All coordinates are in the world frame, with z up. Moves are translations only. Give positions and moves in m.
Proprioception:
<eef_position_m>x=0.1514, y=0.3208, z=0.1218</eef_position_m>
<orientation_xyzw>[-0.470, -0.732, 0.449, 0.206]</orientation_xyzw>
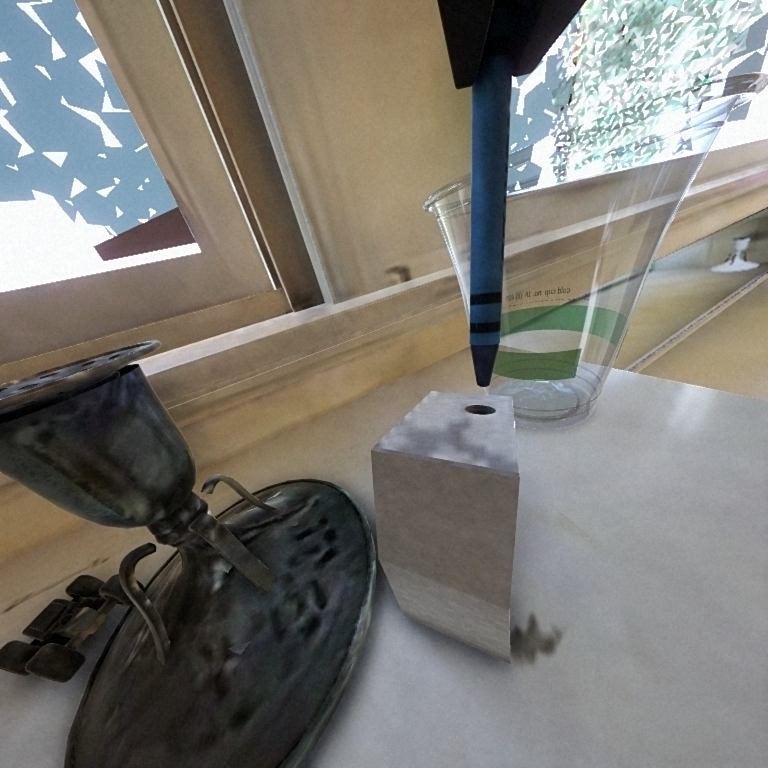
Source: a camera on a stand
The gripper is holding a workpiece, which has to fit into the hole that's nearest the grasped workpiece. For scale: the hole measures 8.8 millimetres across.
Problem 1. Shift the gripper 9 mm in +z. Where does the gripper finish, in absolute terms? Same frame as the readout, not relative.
x=0.1514, y=0.3208, z=0.1308
